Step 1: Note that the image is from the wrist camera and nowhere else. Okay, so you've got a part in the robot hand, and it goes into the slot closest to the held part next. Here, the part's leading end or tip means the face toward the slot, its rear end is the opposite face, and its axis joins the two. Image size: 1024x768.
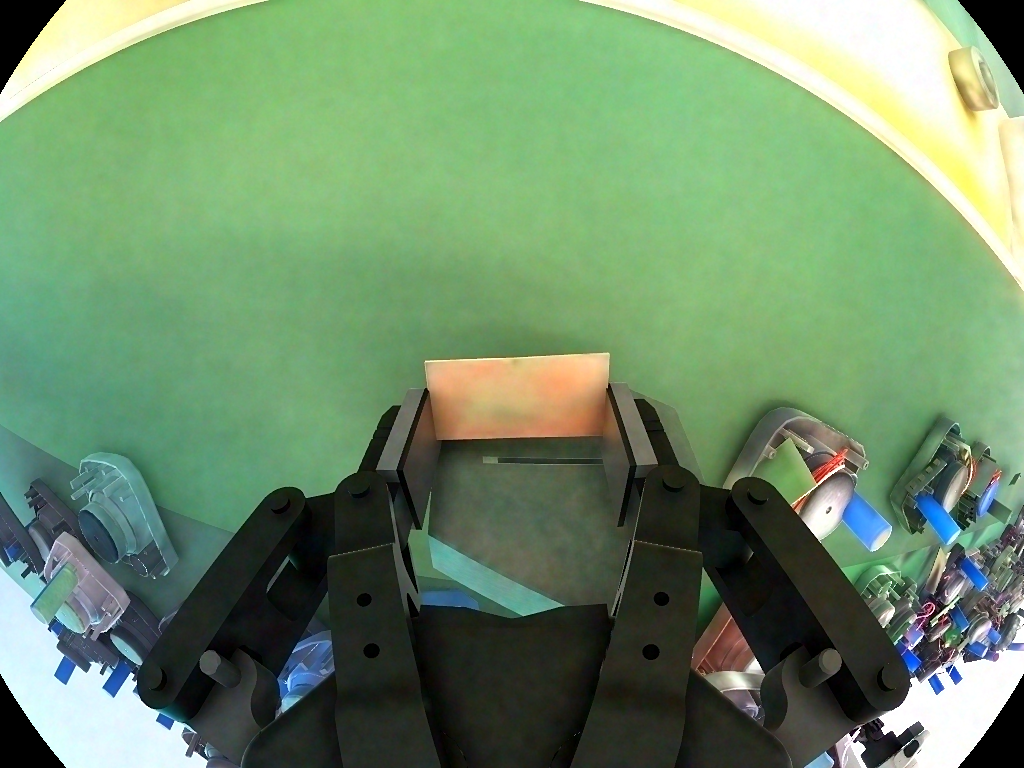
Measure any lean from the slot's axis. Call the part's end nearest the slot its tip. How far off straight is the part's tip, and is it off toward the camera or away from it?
15°, toward the camera

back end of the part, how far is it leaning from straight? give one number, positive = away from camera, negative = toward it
+15°

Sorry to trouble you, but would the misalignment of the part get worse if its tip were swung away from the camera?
No

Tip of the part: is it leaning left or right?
Right.

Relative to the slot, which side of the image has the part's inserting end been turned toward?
Right

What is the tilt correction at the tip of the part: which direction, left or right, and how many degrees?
Left, 15°

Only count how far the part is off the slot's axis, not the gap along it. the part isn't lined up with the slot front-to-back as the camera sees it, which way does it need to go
back, away from the camera

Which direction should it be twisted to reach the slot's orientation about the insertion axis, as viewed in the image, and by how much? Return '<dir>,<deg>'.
counterclockwise,6

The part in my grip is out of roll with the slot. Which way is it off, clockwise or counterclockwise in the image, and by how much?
Clockwise, by 6°.

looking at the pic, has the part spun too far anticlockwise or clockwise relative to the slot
clockwise

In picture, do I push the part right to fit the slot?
Yes

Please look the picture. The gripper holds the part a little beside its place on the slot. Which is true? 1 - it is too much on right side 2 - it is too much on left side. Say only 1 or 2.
2

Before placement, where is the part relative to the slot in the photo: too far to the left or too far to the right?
It's too far to the left.
